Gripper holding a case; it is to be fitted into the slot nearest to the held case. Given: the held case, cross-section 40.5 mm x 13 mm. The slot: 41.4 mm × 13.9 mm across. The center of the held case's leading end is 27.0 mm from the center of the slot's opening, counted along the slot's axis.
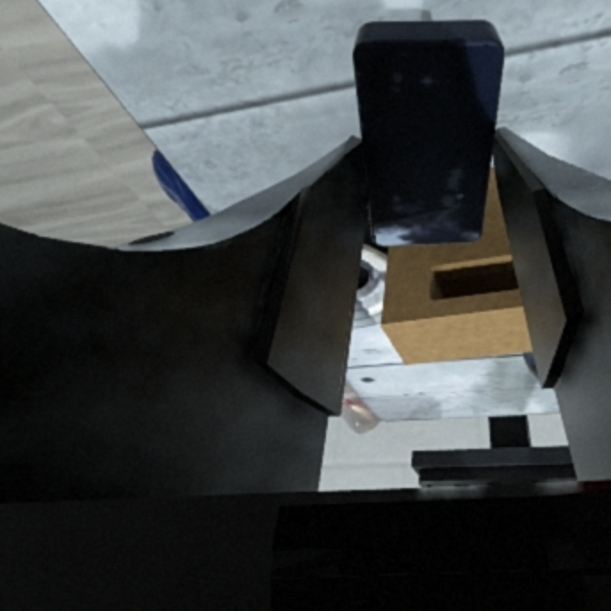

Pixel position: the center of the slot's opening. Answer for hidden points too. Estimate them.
(480, 276)
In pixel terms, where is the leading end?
(426, 230)
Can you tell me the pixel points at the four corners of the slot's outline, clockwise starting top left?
(430, 266), (528, 252), (536, 286), (429, 300)
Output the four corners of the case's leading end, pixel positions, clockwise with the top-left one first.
(378, 217), (473, 213), (478, 244), (376, 248)
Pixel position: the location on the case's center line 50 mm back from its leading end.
(427, 131)
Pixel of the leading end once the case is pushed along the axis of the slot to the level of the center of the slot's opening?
(443, 270)
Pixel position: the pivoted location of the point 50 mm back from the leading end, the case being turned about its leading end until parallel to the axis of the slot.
(385, 134)
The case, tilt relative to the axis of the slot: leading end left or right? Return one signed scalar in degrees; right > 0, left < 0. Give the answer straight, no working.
-15
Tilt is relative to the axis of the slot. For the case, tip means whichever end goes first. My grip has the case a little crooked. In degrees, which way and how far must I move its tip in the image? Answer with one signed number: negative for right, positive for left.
-15°
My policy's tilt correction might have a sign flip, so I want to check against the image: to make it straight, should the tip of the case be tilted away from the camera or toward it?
The tip should be tilted toward the camera.
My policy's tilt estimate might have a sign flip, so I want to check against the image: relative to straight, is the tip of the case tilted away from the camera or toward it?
The tip is tilted away from the camera.
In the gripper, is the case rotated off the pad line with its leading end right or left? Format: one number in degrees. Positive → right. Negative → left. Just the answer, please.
-5
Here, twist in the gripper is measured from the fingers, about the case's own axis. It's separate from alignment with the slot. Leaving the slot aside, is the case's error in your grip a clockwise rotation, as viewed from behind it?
No
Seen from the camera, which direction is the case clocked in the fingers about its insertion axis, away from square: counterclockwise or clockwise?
counterclockwise
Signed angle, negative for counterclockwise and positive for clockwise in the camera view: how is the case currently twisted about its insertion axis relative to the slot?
-3°
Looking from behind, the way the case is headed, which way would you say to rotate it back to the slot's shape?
Clockwise.
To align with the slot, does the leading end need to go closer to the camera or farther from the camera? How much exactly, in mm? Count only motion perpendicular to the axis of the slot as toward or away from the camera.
Closer, 8.6 mm
